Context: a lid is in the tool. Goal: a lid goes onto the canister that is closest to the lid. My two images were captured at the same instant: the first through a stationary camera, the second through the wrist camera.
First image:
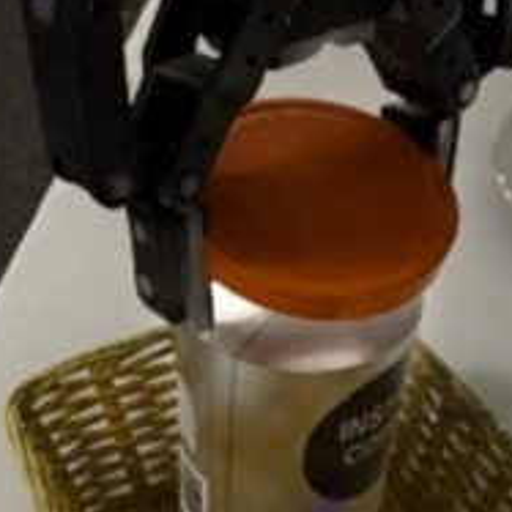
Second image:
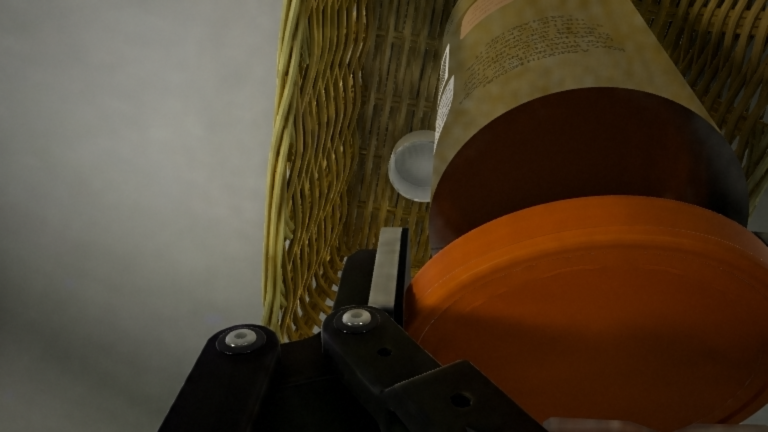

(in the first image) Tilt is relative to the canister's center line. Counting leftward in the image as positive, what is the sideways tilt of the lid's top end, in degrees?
-10°
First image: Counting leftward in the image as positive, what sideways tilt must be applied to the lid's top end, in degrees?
10°
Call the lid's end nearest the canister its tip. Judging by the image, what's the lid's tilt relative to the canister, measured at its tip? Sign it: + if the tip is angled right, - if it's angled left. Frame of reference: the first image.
-10°
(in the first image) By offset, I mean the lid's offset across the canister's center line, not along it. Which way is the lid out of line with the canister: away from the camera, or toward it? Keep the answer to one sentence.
It is out of line toward the camera.
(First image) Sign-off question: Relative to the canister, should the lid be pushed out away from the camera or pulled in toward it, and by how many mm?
Out away from the camera, 6.1 mm
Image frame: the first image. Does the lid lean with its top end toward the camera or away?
toward
